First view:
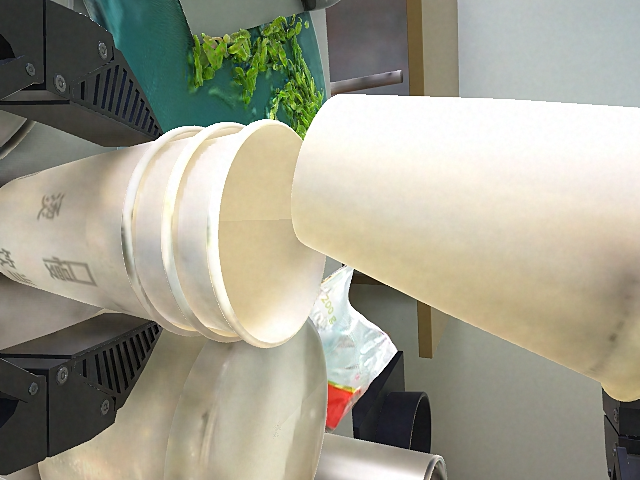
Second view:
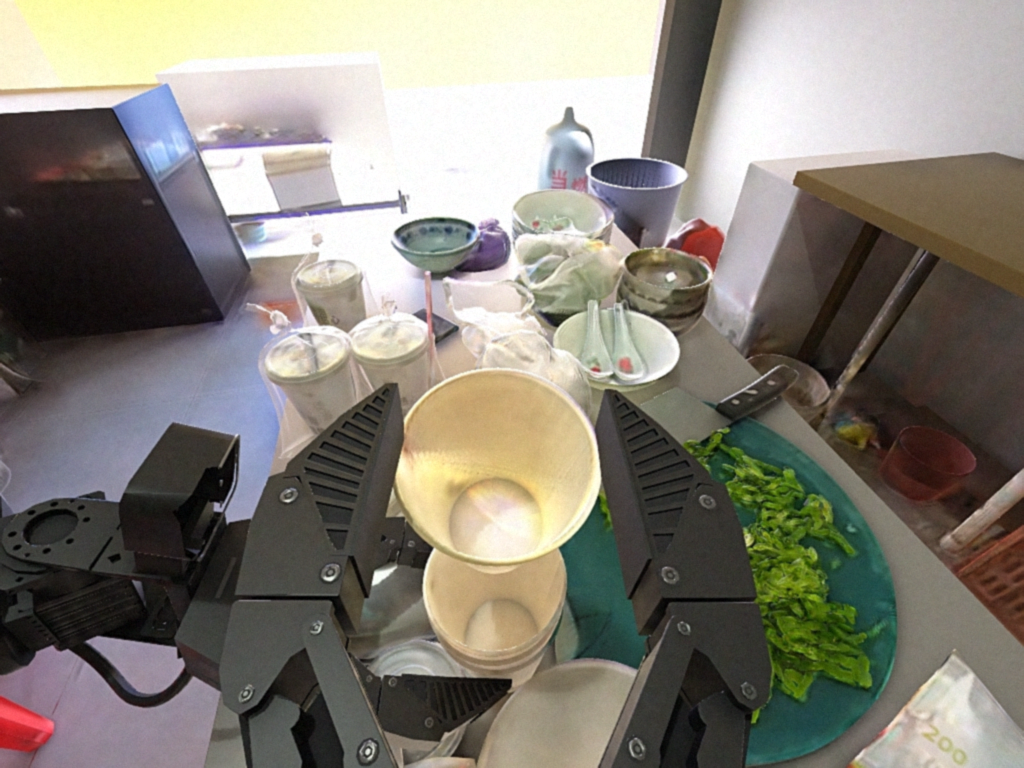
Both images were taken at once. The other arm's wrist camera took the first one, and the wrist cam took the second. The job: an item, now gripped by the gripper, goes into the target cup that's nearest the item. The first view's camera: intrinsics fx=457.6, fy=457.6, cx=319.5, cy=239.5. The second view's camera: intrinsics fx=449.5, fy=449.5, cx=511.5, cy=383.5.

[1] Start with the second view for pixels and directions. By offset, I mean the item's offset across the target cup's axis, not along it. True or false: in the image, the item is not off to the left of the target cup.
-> True
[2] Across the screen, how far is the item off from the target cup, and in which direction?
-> 3 mm to the right
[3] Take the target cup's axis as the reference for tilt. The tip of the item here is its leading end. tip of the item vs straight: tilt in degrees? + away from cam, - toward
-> +16.0°
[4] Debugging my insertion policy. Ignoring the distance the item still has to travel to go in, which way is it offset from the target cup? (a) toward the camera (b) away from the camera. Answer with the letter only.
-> b
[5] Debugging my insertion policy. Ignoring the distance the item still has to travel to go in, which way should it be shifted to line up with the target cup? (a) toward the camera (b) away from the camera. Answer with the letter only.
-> a
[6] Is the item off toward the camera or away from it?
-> away
